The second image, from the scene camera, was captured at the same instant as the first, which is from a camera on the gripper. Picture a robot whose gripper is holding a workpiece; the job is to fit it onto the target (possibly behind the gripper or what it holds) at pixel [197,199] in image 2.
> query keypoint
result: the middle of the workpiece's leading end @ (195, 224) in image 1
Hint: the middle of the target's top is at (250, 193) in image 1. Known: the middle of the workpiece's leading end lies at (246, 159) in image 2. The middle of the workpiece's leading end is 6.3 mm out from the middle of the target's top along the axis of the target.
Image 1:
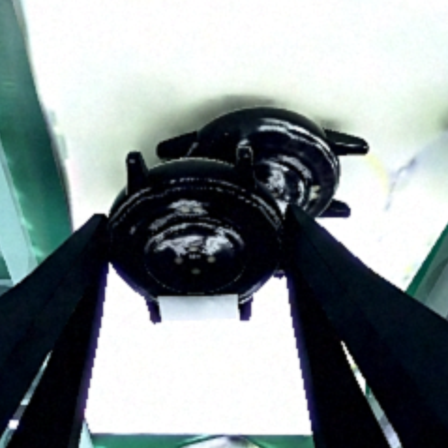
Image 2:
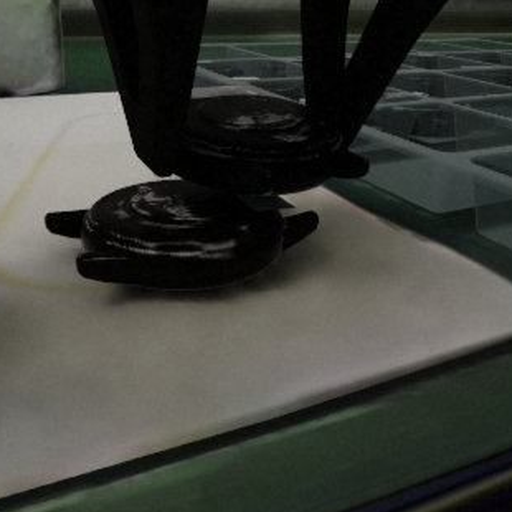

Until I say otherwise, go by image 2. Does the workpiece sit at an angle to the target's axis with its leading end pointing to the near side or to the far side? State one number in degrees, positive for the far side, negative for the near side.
6

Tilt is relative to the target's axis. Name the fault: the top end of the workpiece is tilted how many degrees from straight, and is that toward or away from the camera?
6 degrees toward the camera

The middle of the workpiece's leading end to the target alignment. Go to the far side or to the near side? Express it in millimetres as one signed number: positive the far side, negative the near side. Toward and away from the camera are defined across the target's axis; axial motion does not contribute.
-11.0

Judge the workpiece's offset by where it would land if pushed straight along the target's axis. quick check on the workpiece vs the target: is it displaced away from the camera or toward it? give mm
away from the camera, 11.0 mm

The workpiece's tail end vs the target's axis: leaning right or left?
right

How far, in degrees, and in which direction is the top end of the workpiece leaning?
4° to the right

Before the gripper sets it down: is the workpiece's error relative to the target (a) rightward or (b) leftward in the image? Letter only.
a

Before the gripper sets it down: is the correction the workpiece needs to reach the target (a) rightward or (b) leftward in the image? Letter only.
b
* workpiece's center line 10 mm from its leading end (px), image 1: (195, 253)
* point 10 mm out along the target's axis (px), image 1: (255, 223)
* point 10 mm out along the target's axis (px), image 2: (197, 156)
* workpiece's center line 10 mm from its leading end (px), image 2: (250, 120)
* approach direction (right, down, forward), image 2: [-0.04, 0.95, 0.31]
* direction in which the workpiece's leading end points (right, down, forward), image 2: [-0.11, 0.91, 0.40]
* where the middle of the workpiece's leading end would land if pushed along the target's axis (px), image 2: (245, 185)
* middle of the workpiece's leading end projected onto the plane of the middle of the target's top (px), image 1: (195, 206)

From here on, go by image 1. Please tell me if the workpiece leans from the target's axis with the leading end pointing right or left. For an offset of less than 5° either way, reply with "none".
none
